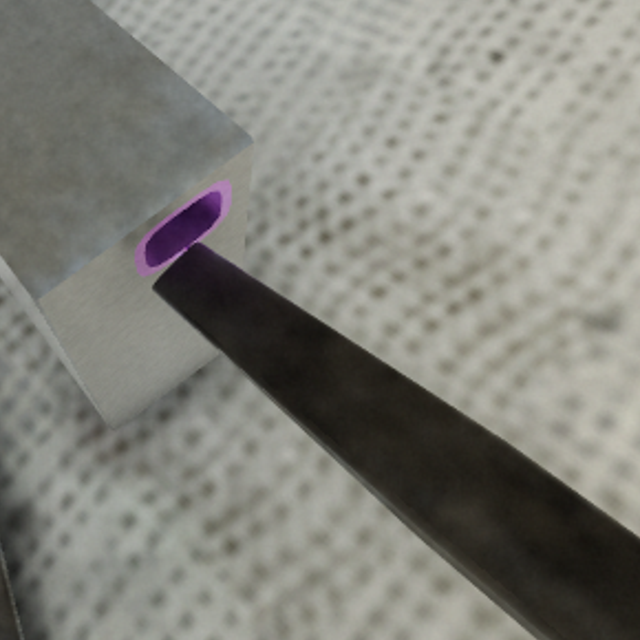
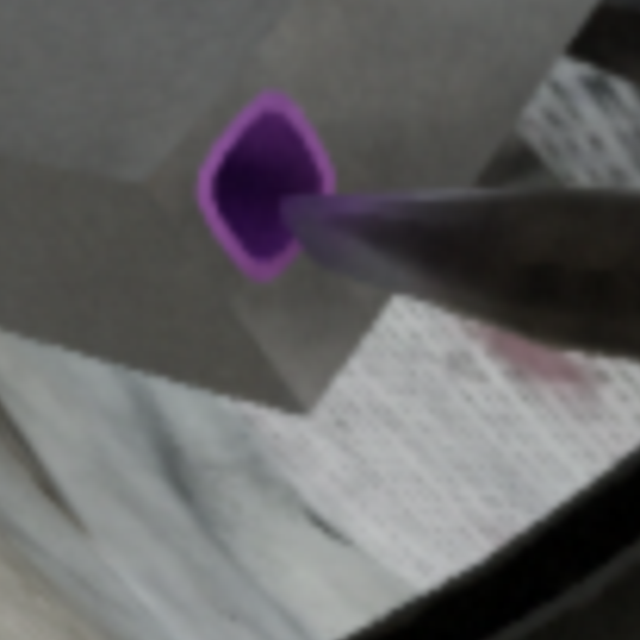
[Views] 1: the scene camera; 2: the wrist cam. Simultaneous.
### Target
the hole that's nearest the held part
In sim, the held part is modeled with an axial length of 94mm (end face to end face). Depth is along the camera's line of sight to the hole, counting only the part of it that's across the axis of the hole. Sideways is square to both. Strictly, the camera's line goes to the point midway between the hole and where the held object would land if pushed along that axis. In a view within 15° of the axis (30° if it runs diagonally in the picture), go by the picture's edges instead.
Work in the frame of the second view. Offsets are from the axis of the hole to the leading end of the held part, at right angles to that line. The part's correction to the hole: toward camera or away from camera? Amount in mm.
Toward camera, 2.0 mm.
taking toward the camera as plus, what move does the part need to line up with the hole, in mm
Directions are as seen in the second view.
+2.0 mm
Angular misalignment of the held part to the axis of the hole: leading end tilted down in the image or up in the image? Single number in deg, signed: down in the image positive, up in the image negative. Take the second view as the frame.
1.3
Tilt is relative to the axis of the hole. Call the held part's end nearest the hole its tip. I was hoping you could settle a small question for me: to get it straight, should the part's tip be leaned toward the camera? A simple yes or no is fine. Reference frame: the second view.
Yes
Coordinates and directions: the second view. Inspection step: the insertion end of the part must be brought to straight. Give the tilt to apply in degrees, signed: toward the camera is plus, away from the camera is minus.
9.3°
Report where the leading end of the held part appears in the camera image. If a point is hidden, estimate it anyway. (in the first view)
(175, 265)
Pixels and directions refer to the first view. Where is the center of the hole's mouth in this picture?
(183, 230)
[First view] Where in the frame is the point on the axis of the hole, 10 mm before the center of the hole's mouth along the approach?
(260, 308)
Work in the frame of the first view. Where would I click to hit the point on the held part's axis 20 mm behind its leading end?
(377, 424)
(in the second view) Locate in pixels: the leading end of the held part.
(307, 232)
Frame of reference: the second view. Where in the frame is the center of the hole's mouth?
(268, 186)
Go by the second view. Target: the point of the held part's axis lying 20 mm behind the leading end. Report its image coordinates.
(492, 257)
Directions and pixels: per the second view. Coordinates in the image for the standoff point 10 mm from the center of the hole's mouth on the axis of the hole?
(369, 202)
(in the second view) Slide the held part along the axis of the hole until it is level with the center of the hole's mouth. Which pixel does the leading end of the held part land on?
(281, 227)
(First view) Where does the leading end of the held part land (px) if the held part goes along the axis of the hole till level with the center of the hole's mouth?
(157, 245)
